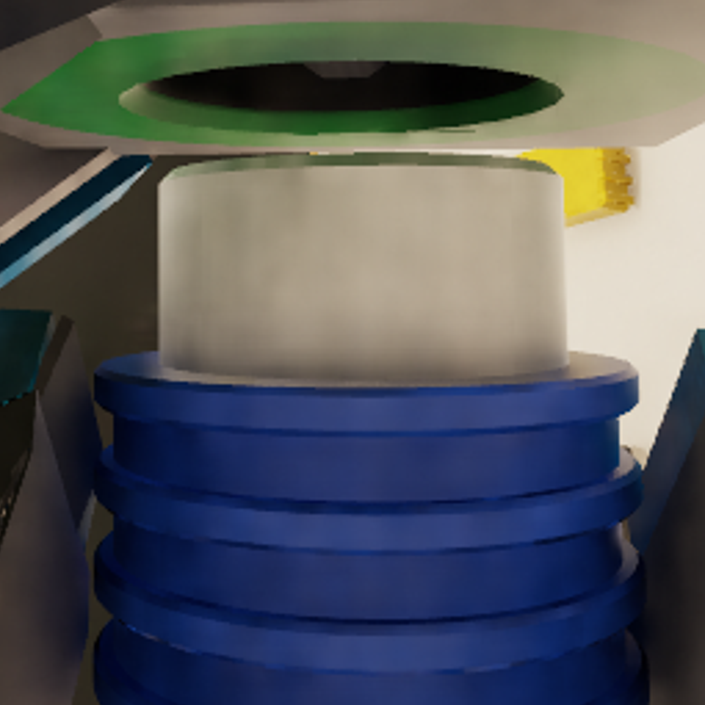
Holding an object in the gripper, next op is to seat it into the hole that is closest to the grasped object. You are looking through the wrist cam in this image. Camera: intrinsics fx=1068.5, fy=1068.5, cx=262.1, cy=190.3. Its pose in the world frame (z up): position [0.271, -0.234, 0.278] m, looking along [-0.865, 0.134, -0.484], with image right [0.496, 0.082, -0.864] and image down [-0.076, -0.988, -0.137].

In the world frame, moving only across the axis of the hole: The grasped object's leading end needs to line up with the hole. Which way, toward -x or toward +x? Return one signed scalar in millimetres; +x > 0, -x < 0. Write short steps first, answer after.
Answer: Move to the right ≈ -1.7 mm, along [0.56, 0.09, -0.82]
Move away from the viewer ≈ 1.9 mm, along [-0.83, 0.06, -0.56]
x: -1.7 × 0.56 + 1.9 × -0.83 = -2.5 mm
Answer: -2.5

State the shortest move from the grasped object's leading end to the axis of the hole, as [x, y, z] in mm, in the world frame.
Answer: [-2.5, 0.0, 0.3]

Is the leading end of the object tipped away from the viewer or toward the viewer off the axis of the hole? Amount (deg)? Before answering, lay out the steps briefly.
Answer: Leading end at (357, 172)
30 mm back along its center line: (362, 551)
If it were straight, that would be at (365, 552)
The difference has a component of 0.5 px away from the viewer
At about 3.27 px/mm, that's 0.5 / 3.27 = 0.2 mm
Its tail end leans asin(0.2 / 30) = 0° that way
Answer: 0°

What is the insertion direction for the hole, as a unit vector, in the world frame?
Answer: [0.00, 0.99, 0.11]

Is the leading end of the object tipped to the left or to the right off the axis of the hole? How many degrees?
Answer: 0°

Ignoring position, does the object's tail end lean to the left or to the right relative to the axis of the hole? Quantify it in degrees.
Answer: 0°

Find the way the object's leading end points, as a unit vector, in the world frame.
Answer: [0.01, 0.99, 0.11]

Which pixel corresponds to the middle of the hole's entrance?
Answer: (335, 102)

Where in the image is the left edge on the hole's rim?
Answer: (129, 107)

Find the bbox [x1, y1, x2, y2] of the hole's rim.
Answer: [126, 60, 547, 130]

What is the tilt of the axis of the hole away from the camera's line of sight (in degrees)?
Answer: 81

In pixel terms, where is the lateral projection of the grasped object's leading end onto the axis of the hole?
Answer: (337, 175)

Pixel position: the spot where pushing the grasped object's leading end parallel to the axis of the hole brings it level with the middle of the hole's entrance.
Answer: (356, 97)
